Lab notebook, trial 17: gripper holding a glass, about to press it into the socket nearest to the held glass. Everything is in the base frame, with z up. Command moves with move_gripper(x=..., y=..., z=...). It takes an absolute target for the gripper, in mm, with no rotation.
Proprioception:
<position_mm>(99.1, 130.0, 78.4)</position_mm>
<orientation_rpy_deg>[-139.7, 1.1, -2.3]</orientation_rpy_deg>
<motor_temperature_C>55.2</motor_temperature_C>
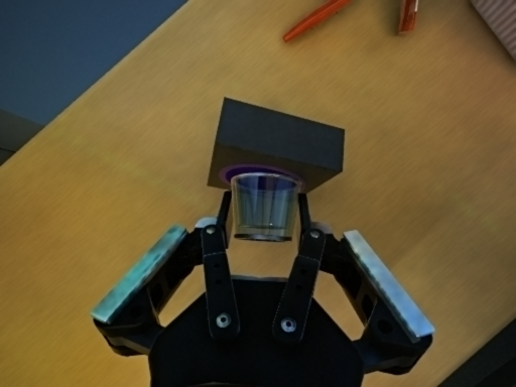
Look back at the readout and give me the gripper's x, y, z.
(99.1, 130.0, 78.4)
